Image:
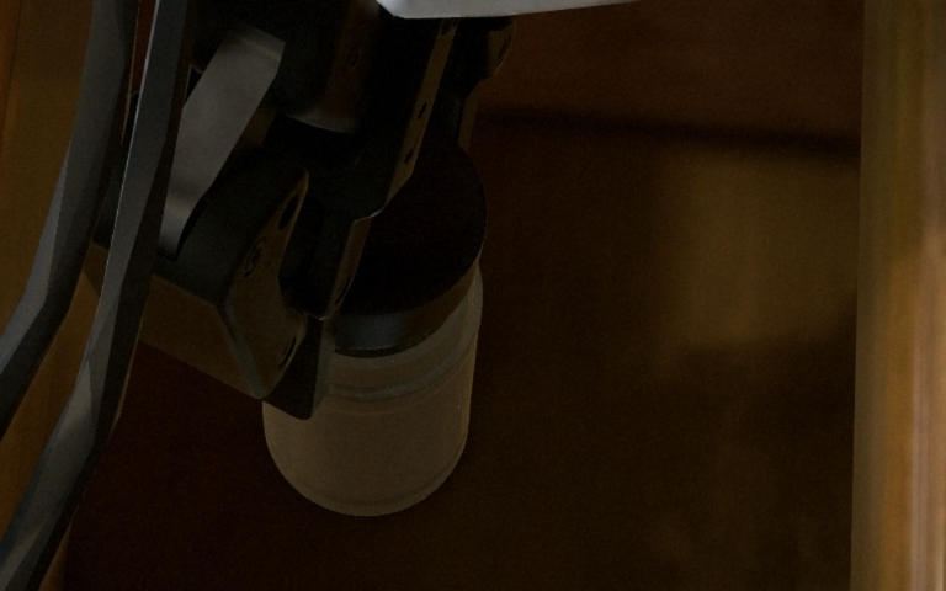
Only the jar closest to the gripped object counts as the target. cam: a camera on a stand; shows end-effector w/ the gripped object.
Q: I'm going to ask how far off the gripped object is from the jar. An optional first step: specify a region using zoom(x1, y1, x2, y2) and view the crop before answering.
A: zoom(50, 0, 530, 480)
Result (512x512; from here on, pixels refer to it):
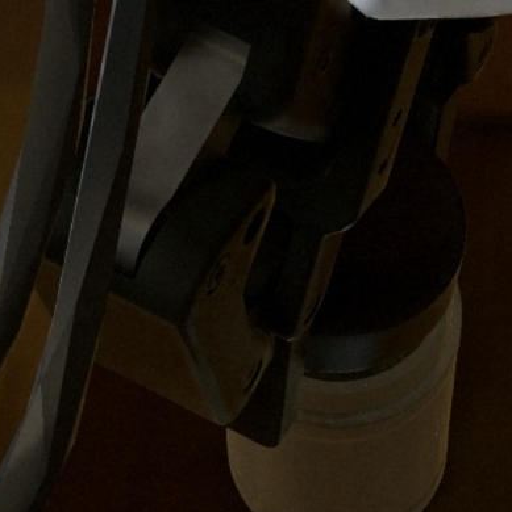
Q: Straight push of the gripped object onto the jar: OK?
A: Not yet. Tilt the gripped object's upper end 7° left and 11° toward the camera, pivoting on its leading end. Shift the gripped object 2 mm right. Then guide it straight on.
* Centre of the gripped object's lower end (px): [321, 255]
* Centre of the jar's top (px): [337, 283]
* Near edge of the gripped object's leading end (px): [328, 373]
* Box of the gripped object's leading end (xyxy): [185, 144, 457, 373]
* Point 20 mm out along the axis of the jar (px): [336, 237]
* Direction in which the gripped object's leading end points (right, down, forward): [-0.14, 0.52, 0.84]
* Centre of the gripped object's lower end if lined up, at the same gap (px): [337, 261]
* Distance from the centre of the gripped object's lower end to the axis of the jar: 3 mm
